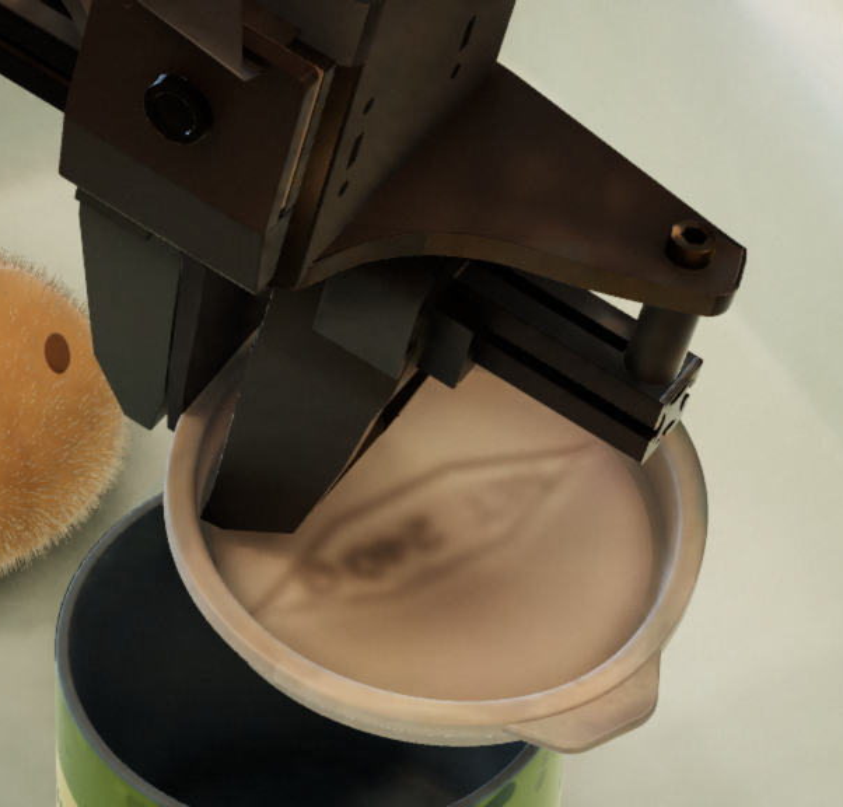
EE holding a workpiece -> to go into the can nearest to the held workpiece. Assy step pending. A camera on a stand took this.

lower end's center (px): [431, 547]
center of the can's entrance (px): [314, 643]
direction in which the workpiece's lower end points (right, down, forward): [-0.12, 0.63, 0.76]
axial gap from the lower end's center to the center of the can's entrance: 22.7 mm
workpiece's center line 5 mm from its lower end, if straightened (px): [433, 518]
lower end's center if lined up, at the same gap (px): [320, 517]
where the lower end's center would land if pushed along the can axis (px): [423, 673]
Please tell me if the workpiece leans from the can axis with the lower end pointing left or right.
left
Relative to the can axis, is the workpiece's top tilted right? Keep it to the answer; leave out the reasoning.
yes
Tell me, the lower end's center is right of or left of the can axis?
right
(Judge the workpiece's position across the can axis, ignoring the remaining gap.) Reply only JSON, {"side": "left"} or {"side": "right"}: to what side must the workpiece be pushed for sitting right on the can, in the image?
{"side": "left"}
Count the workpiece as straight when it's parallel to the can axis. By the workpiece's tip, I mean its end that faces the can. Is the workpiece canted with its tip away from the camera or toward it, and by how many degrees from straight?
Tip away from the camera, 5°
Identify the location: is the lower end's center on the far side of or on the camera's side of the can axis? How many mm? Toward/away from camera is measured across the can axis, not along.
camera's side, 4.0 mm
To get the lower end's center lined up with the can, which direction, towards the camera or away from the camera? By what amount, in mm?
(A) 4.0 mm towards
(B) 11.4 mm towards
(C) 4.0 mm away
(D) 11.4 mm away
C
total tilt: 6°
